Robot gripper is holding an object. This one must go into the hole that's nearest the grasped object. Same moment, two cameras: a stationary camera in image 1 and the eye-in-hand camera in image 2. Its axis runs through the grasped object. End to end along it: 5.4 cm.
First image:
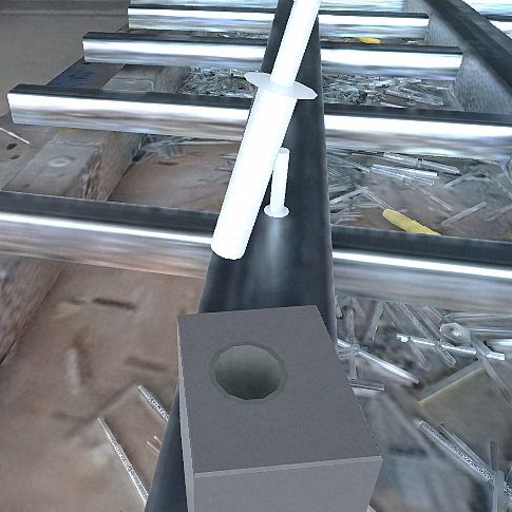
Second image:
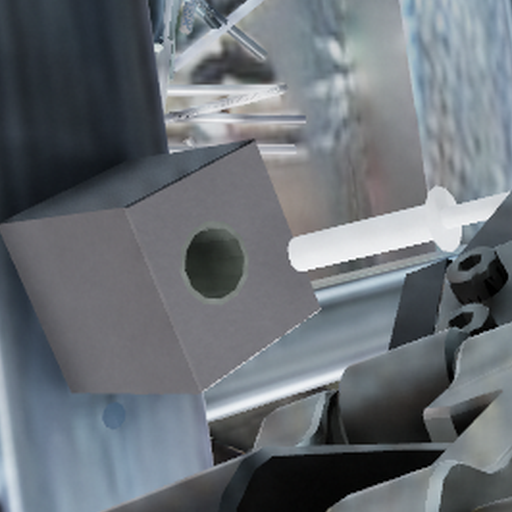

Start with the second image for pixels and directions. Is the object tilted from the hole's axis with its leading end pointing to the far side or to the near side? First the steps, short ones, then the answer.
If it were straight, the object would be seen about 41° from end-on
It's seen about 54° from end-on
Its back end leans 54 - 41 = 13° to the far side, so its leading end points to the near side
=> near side
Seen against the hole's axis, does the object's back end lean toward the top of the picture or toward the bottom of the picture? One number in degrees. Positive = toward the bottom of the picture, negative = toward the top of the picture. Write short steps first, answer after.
Leading end at (299, 254)
30 mm back along its center line: (481, 209)
If it were straight, that would be at (456, 240)
The difference has a component of 29.1 px toward the top of the picture
At about 7.75 px/mm, that's 29.1 / 7.75 = 3.8 mm
Its back end leans asin(3.8 / 30) = 7° that way, so its leading end points toward the bottom of the picture
=> -7
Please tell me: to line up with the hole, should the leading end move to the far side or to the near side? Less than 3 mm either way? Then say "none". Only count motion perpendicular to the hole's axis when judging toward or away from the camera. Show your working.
The second image: leading end at (299, 254), hole at (215, 262)
The first image: leading end at (227, 248), hole at (247, 371)
Let g be the gap along the axis, d the offset away from the second image's camera, and s the offset downward in the second image
s ≈ -0.2 mm
In the second image it looks 11.4 mm out along the axis: 0.61 g + 0.79 d = 11.4
In the first image it looks -4.2 mm across the axis (right is positive): 0.99 d - 0.14 s = -4.2
Solving: g = 24.2 mm, d = -4.3 mm
=> far side
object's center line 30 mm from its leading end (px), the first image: (296, 35)
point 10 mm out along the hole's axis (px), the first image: (251, 327)
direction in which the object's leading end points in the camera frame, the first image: [-0.22, 0.85, 0.48]
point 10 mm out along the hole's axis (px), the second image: (257, 258)
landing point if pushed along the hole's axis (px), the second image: (192, 263)
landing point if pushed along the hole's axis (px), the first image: (222, 364)
